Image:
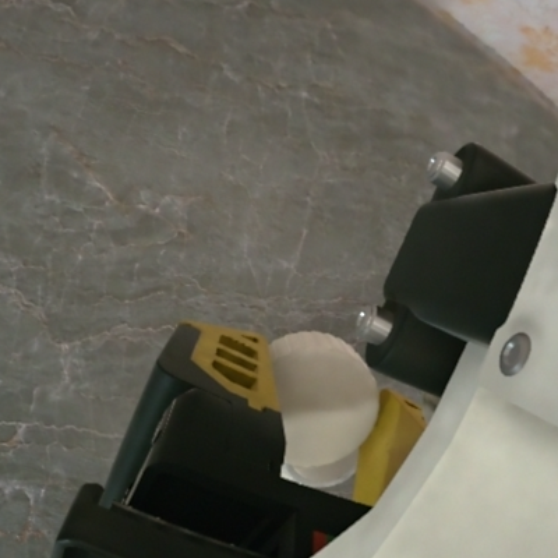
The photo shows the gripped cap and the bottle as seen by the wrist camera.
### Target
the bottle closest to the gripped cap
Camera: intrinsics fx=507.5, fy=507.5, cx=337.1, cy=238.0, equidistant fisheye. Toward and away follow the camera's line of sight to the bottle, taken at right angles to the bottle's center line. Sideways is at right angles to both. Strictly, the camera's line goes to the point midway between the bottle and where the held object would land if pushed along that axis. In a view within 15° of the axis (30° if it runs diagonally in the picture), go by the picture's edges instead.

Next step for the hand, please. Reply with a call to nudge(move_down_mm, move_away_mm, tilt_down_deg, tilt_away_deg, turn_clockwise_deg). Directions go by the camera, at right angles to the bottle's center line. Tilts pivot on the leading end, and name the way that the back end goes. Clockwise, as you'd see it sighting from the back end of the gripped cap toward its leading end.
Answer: nudge(12.9, 19.6, -20, 5, 0)

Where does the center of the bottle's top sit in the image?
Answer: [327, 441]

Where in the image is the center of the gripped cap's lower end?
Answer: [306, 391]

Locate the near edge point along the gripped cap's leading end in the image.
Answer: [251, 361]

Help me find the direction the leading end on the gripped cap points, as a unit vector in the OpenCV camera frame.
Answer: [-0.21, -0.12, 0.97]

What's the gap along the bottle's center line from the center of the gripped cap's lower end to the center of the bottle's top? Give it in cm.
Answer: 0.9 cm

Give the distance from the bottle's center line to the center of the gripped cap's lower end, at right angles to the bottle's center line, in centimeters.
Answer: 2.3 cm
